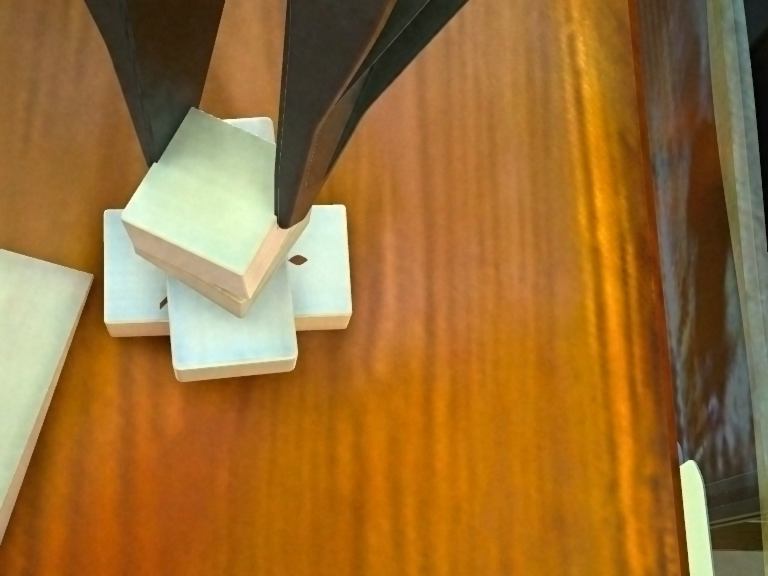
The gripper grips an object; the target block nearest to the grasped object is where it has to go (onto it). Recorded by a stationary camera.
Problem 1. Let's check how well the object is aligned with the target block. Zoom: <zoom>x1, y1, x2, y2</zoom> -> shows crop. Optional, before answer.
<zoom>0, 10, 400, 410</zoom>
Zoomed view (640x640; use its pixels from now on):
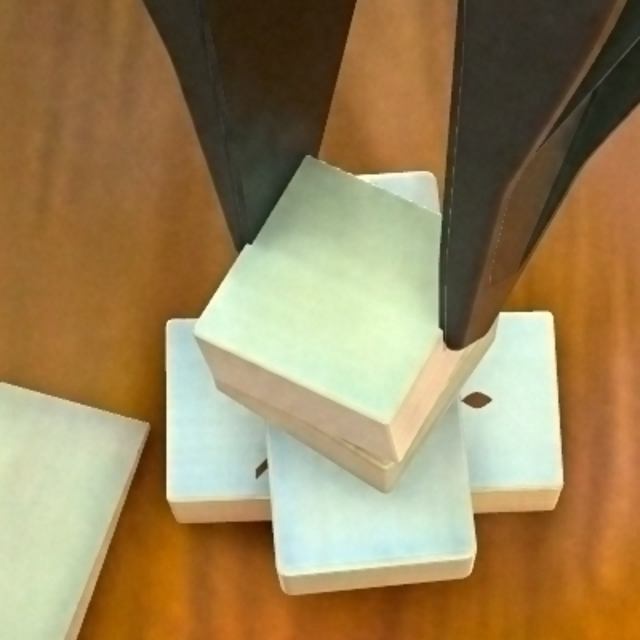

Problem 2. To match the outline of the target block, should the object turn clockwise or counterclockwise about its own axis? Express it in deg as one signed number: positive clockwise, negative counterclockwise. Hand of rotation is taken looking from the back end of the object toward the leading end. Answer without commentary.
4

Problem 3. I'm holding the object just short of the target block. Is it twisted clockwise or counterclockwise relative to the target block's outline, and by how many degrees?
Counterclockwise, 4 degrees.

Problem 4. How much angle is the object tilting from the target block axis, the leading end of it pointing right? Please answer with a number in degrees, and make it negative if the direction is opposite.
6

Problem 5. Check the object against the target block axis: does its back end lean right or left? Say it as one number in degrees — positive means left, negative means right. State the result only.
6

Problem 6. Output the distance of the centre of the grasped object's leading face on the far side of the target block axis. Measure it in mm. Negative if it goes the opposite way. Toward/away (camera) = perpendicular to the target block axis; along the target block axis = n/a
-3.0

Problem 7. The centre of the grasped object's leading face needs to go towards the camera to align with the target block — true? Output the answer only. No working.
no

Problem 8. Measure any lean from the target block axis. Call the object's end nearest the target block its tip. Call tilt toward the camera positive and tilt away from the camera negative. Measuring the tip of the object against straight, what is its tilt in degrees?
+6°

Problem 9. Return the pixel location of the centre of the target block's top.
x=356, y=328

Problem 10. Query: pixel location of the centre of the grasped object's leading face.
x=357, y=331

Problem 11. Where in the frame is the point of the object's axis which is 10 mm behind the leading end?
x=348, y=299

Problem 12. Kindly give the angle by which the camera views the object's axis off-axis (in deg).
26°

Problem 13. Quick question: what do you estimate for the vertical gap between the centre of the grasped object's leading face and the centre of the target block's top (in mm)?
6.9 mm

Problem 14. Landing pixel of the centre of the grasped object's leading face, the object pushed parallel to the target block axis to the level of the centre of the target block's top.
x=358, y=348
